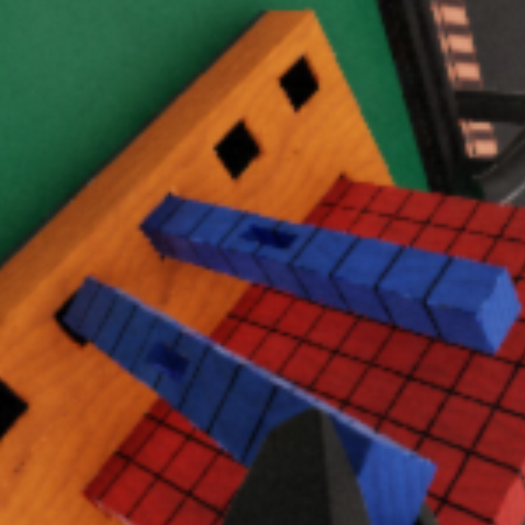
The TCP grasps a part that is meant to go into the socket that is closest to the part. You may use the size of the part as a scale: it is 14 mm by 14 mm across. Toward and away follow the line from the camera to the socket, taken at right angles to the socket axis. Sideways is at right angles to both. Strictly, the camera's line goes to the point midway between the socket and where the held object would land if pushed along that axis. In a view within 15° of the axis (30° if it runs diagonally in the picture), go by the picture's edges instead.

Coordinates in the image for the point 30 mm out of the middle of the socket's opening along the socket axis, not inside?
(150, 338)

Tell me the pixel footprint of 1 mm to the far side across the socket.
2.9

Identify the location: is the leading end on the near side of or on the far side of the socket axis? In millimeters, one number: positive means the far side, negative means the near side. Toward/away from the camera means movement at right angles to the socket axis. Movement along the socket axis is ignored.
-1.7

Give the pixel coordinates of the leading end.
(96, 306)

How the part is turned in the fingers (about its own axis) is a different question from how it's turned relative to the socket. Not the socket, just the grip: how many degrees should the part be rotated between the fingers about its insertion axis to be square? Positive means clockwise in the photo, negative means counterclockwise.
9°

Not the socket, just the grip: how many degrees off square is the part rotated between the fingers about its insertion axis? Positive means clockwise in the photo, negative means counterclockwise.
-9°

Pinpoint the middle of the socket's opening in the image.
(88, 313)

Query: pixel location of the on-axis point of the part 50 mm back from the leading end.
(160, 349)

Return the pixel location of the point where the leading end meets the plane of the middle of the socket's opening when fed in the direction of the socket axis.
(87, 303)

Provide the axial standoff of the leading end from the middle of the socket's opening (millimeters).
4.7 mm

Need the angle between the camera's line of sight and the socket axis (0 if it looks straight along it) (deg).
35°

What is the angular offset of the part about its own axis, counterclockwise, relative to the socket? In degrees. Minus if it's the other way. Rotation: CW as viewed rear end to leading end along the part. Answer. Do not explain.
+22

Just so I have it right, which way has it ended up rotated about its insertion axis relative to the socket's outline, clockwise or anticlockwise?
Anticlockwise

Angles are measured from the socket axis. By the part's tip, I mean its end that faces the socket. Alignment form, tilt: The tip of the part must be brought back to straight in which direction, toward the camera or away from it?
The tip must be brought back 15° toward the camera.

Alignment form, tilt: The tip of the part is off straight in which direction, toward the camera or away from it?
The tip is off straight by 15° away from the camera.

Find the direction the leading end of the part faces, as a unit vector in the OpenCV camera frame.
[-0.56, -0.07, 0.83]
